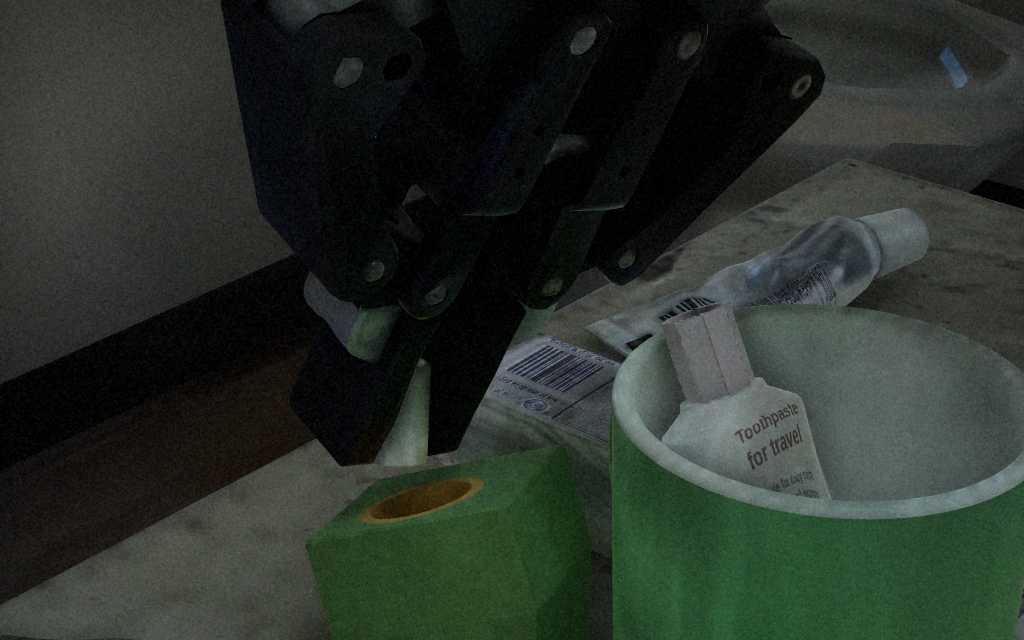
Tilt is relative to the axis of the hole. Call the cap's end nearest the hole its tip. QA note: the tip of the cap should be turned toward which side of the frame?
Right

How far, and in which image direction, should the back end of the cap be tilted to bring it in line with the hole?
22° to the left

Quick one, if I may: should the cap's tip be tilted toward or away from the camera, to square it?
Toward

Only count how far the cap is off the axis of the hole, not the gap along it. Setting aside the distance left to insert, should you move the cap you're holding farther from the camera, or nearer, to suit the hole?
Nearer

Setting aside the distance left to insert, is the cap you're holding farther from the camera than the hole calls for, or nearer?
Farther

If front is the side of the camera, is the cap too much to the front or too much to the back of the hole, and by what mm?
Too much to the back, 3.6 mm.

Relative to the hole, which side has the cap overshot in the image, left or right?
Left
